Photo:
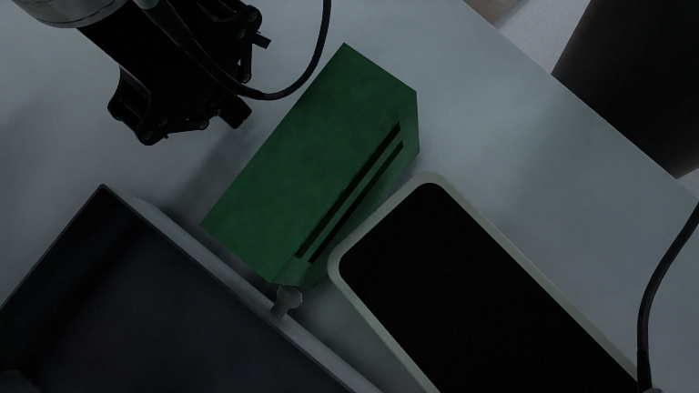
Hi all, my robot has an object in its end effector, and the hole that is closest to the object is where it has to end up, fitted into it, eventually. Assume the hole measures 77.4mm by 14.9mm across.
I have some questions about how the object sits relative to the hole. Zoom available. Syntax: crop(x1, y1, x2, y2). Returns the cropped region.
crop(250, 13, 630, 393)
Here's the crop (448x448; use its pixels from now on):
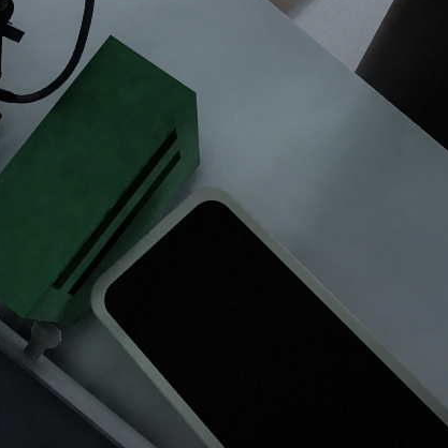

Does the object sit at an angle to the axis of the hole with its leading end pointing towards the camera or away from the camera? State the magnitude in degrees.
6° away

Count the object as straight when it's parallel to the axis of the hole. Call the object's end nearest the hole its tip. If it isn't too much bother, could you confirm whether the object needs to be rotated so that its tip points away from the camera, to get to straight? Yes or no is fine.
No

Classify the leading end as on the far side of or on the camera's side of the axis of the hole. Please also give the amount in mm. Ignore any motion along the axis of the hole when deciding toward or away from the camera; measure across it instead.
Hard to tell from this view: somewhere between 2.0 mm to the camera's side and 8.0 mm to the far side. A closer look or another angle would help.

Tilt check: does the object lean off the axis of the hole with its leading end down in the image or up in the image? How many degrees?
10° up

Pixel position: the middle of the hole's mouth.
(125, 223)

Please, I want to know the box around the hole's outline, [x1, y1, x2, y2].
[67, 149, 180, 295]

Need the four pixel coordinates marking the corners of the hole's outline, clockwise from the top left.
(179, 149), (180, 158), (74, 295), (67, 293)

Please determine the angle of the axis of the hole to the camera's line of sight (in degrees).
78

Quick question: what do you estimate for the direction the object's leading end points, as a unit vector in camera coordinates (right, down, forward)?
[-0.64, -0.70, 0.32]

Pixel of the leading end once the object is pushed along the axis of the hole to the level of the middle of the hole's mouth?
(126, 222)

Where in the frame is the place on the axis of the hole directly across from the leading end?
(146, 239)
